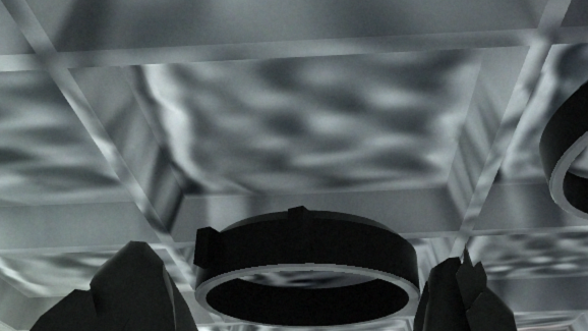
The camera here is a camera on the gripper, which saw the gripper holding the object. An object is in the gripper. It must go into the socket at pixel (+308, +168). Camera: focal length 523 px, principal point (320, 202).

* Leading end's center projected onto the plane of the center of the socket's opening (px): (307, 229)

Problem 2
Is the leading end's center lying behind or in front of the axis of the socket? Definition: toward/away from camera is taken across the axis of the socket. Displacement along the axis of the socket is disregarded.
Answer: Behind
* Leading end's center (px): (308, 249)
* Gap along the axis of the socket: 5.1 mm
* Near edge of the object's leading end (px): (307, 206)

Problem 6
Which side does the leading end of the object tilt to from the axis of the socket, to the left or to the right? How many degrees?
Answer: Right, 1°

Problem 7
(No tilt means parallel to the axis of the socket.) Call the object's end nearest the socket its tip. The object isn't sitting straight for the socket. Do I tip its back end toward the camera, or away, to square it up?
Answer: Toward

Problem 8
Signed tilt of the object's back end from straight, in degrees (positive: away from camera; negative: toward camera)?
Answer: +5°
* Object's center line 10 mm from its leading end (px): (307, 293)
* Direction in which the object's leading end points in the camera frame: [0.00, -0.90, 0.44]
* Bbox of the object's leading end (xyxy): [207, 206, 408, 280]
